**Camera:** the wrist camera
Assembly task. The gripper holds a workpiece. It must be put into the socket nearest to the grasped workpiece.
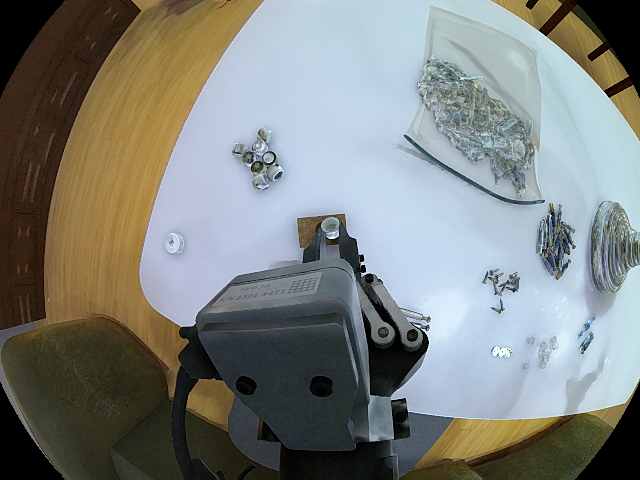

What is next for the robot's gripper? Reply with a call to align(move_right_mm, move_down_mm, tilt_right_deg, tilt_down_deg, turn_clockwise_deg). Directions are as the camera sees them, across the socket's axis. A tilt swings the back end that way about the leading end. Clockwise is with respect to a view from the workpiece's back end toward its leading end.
align(-8.6, -1.8, 11, 32, 0)
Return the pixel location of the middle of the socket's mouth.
(323,230)
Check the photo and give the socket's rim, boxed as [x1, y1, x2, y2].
[314, 221, 332, 239]
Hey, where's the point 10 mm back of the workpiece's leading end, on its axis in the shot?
(330,225)
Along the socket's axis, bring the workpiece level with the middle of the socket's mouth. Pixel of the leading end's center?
(333,232)
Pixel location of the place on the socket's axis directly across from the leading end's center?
(322,230)
